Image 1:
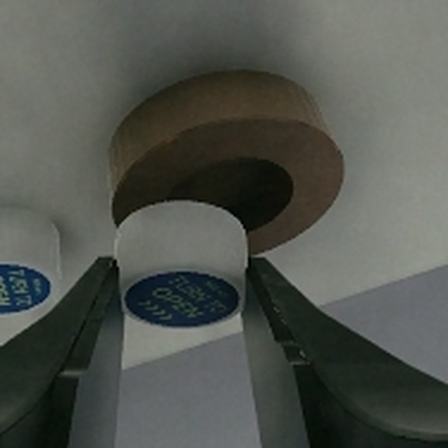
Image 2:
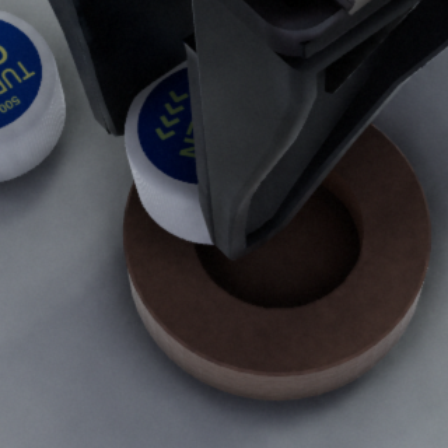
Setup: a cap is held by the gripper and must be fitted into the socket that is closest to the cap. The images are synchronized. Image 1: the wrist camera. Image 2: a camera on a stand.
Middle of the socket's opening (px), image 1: (229, 201)
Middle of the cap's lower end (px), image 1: (180, 239)
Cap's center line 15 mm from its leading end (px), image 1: (181, 297)
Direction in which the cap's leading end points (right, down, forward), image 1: [0.02, -0.74, 0.67]
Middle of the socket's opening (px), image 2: (278, 228)
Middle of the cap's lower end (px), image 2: (220, 171)
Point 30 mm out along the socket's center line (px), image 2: (282, 156)
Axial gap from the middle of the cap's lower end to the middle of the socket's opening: 6.7 mm
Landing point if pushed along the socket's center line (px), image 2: (220, 186)
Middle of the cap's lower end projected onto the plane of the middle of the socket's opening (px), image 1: (175, 216)
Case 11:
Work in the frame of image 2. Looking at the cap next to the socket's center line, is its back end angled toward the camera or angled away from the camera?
Away
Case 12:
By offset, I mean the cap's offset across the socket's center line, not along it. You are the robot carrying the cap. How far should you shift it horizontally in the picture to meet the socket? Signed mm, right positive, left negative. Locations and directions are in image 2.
+10.5 mm
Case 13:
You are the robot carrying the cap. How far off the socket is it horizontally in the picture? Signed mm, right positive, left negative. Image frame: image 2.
-10.5 mm
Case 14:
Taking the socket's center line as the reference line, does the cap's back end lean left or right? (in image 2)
Left
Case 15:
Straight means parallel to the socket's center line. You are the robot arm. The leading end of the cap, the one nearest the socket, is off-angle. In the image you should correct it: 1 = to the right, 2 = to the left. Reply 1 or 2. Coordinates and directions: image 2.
2
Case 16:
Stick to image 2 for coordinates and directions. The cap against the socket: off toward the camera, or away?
away
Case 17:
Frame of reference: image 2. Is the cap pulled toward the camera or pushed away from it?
pushed
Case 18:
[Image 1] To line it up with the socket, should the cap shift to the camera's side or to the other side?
the camera's side
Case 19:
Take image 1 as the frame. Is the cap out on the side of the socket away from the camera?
Yes
